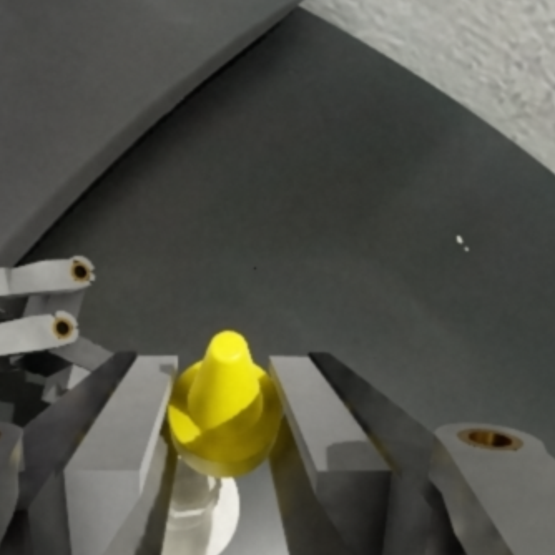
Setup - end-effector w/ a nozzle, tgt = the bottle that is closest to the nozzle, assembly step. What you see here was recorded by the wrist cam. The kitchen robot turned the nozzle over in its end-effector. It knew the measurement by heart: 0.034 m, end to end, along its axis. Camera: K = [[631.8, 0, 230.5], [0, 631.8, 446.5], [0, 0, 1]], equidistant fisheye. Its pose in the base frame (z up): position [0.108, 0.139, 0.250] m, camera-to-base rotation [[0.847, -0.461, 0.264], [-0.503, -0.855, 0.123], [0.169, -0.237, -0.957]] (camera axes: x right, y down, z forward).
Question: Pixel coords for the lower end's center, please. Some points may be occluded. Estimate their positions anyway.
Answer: (223, 428)
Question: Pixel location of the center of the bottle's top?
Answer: (186, 476)
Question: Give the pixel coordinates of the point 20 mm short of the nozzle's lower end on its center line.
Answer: (226, 386)
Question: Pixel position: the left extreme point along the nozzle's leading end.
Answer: (171, 429)
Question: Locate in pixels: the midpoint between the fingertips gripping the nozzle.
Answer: (223, 406)
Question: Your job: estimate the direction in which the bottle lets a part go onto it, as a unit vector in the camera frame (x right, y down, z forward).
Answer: [-0.17, 0.24, 0.96]
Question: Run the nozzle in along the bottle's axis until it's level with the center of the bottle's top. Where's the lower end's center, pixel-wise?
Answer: (213, 446)
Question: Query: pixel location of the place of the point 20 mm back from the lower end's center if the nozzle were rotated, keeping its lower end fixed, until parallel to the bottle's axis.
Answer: (243, 395)
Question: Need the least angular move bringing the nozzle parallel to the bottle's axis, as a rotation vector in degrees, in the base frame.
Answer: [8, 5, 0]
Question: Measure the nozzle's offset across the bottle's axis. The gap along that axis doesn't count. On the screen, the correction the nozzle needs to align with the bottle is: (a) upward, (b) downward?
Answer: (b) downward
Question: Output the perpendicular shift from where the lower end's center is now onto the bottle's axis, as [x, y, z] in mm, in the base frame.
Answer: [-8.2, -2.8, 0.0]
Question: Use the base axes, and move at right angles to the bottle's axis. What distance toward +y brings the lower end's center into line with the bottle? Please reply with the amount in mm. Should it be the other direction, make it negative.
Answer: -2.8
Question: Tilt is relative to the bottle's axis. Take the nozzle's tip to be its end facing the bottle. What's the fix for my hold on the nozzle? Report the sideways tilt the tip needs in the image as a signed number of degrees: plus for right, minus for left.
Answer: -8°
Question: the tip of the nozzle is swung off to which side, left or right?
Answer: right
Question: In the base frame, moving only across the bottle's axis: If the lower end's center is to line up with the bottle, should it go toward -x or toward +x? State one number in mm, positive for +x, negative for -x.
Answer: -8.2
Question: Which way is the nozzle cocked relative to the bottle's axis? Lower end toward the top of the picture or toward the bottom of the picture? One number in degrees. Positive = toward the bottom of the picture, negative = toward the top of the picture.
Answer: 5
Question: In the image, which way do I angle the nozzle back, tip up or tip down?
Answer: Tip up
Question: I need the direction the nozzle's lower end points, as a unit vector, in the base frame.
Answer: [0.08, -0.14, -0.99]
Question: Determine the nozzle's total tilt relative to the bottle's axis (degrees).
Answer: 9
